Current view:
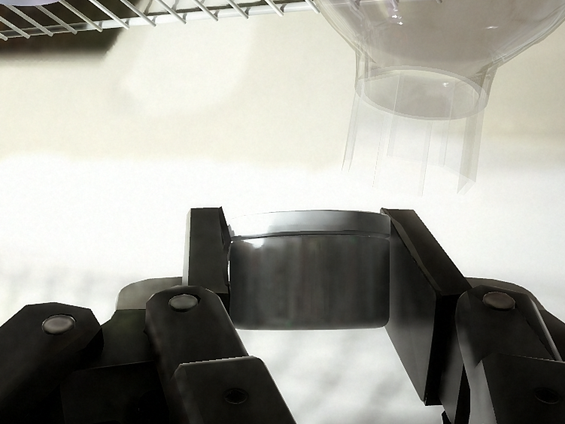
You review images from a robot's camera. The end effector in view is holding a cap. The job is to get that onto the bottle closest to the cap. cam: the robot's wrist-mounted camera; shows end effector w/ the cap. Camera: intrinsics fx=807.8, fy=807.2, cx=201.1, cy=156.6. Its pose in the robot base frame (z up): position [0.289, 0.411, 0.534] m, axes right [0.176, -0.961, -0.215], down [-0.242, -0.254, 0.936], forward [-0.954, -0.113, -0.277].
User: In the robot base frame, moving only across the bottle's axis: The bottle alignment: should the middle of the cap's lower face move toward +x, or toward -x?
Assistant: +x
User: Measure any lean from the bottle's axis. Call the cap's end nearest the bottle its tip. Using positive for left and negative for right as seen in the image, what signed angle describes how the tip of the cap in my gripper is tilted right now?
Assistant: 12°
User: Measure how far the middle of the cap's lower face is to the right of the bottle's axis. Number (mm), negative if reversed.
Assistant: -17.1
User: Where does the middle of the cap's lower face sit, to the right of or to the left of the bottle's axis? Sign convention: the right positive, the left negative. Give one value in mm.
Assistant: -17.1
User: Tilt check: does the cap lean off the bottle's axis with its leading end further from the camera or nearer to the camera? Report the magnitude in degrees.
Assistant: Nearer, 8 degrees
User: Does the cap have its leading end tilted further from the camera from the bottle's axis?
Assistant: No
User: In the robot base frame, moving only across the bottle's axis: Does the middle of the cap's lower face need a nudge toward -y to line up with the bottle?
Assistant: Yes
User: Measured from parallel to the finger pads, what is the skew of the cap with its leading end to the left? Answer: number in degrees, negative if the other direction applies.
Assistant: 1
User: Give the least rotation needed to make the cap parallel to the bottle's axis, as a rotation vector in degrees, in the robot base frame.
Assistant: [-14, 3, 0]
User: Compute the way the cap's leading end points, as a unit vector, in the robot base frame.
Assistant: [0.06, 0.24, -0.97]
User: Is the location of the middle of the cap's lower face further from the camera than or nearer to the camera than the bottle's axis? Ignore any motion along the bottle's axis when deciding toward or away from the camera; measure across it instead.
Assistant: Nearer
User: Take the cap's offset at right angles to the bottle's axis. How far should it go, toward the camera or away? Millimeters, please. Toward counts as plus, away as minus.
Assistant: -3.3 mm
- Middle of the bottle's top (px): [405, 178]
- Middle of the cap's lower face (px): [307, 219]
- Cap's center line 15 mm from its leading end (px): [310, 297]
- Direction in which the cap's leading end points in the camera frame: [-0.01, -0.98, 0.19]
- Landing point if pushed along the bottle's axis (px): [319, 159]
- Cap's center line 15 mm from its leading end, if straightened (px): [293, 295]
